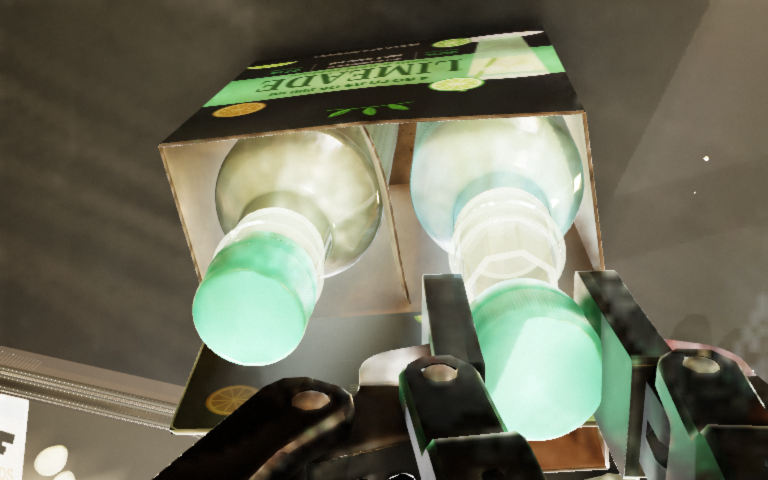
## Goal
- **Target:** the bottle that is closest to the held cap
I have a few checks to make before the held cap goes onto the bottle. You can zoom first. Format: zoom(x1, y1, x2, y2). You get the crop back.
zoom(320, 170, 620, 470)
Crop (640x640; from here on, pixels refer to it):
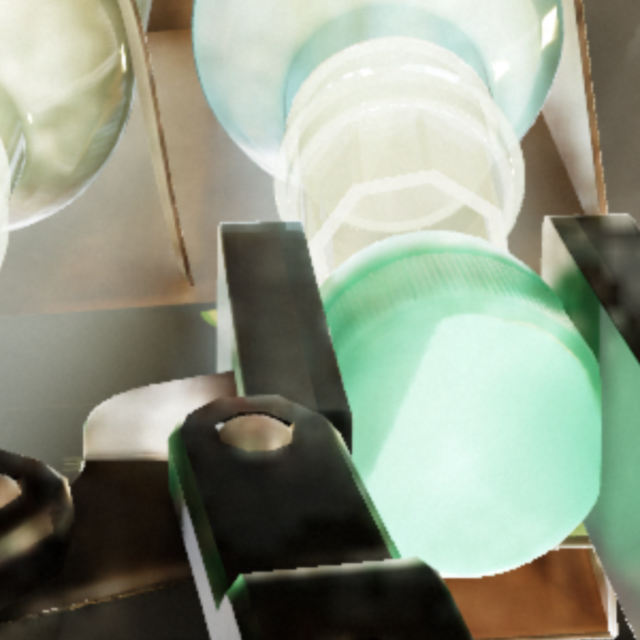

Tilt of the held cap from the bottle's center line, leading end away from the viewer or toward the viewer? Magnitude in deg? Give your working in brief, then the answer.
If it were straight, the held cap would be seen about 30° from end-on
It's seen about 22° from end-on
Its back end leans 30 - 22 = 8° toward the viewer, so its leading end points away from the viewer
Answer: away, 8 degrees

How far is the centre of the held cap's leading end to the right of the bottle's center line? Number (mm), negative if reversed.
0.2

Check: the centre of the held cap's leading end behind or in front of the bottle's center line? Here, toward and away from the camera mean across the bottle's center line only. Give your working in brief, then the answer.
Leading end at [428, 359], bottle at [410, 263]
Gap along the axis ≈ 16.1 mm
Pushed straight on, it lands at [416, 279]
Its miss has a component of 17.1 px away from the viewer
Scale that way ≈ 9.13 px/mm
Offset = 17.1 / 9.13 = 1.9 mm
Answer: behind

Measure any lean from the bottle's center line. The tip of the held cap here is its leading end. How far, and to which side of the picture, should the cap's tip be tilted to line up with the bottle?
6° to the right
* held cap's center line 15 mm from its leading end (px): [456, 422]
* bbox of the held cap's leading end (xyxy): [293, 229, 562, 485]
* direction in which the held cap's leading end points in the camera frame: [-0.01, -0.23, 0.97]
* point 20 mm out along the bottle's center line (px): [426, 363]
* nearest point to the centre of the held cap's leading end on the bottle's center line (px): [422, 342]
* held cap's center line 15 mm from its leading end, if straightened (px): [441, 448]
